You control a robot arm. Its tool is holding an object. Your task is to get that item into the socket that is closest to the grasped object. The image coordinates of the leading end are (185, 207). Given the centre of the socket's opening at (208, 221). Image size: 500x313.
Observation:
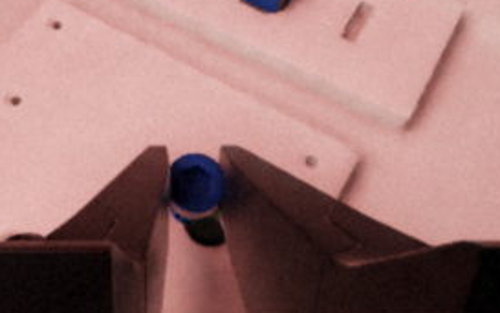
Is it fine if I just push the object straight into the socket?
No. Swing the object's back end 5 degrees left and 7 degrees away from the camera, pivoting on its leading end. Shift the object 6 mm right and 2 mm towards the camera. Then push it straight in.
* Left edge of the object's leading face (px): (169, 206)
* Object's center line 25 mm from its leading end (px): (194, 185)
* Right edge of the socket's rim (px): (226, 222)
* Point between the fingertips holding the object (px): (187, 168)
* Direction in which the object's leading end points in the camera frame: [0.00, 0.38, 0.92]
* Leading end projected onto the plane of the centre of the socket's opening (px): (185, 210)
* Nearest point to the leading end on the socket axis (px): (208, 218)
